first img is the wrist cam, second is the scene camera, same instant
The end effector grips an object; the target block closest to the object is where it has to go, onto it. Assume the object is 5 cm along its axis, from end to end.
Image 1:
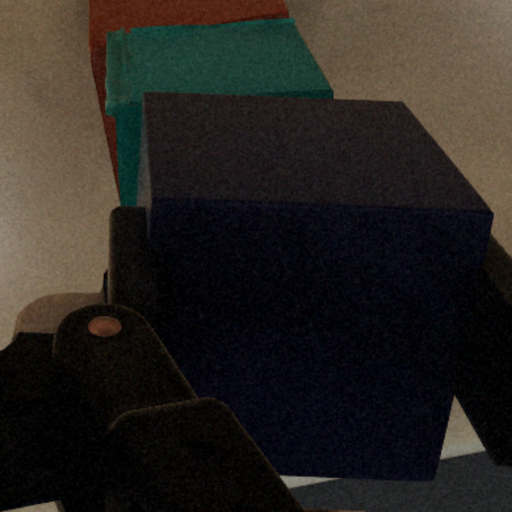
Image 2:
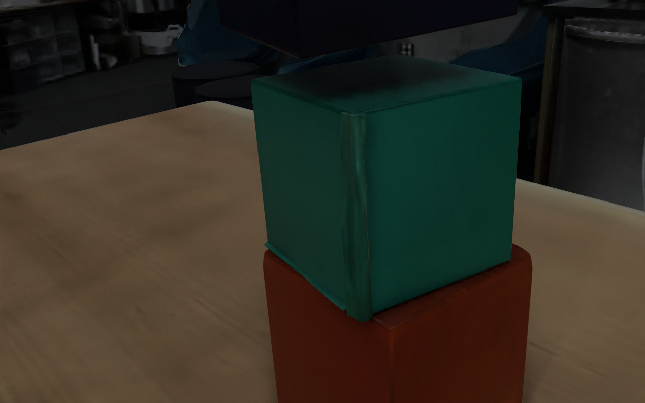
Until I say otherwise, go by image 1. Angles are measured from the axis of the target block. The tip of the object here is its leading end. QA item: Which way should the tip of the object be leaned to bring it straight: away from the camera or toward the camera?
The tip should be leaned 3.8° toward the camera.
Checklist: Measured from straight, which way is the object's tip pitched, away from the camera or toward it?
The tip is pitched 3.8° away from the camera.
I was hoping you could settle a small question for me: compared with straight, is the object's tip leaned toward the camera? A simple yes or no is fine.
No
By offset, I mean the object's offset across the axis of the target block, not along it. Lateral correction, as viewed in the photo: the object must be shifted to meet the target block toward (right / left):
Left
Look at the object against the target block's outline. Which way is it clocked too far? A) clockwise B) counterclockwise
A
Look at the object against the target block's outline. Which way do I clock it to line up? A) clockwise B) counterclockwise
B
